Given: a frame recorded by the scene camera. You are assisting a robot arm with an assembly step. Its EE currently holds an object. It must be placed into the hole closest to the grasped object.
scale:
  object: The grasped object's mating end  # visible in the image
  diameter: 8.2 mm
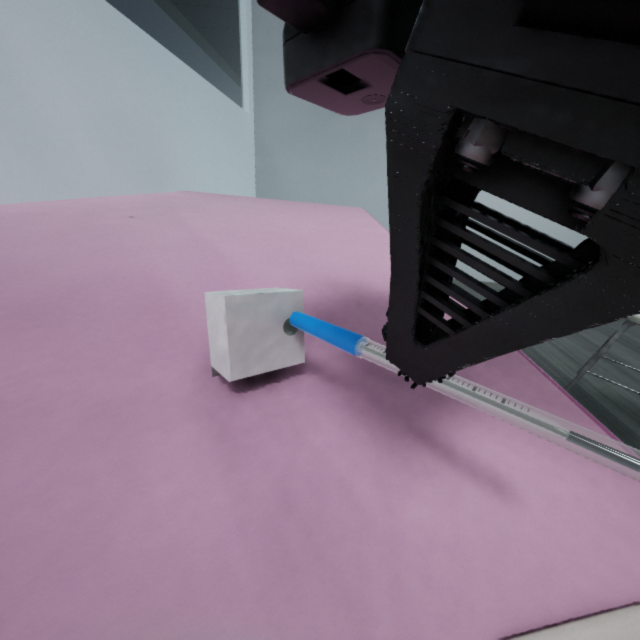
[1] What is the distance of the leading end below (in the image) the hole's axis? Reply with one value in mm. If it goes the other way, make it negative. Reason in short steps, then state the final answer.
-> Leading end at (294, 318), hole at (291, 326)
Gap along the axis ≈ 2.4 mm
Pushed straight in, it lands at (291, 317)
Its miss has a component of 9.1 px up in the image
Scale that way ≈ 1.95 px/mm
Offset = 9.1 / 1.95 = 4.7 mm
Final answer: -4.7

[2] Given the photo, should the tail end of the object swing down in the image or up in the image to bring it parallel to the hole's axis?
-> up

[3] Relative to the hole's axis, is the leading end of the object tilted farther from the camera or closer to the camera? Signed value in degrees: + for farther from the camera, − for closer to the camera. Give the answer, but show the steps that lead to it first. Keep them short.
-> If it were straight, the object would be seen about 33° from end-on
It's seen about 47° from end-on
Its tail end leans 47 - 33 = 14° farther from the camera, so its leading end points closer to the camera
Final answer: -14

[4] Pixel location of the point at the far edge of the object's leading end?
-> (299, 319)

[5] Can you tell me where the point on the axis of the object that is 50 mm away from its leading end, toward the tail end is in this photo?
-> (379, 354)

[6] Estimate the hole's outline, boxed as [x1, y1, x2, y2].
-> [283, 317, 298, 335]

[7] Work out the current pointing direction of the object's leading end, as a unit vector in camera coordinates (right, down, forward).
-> [-0.73, -0.29, 0.62]
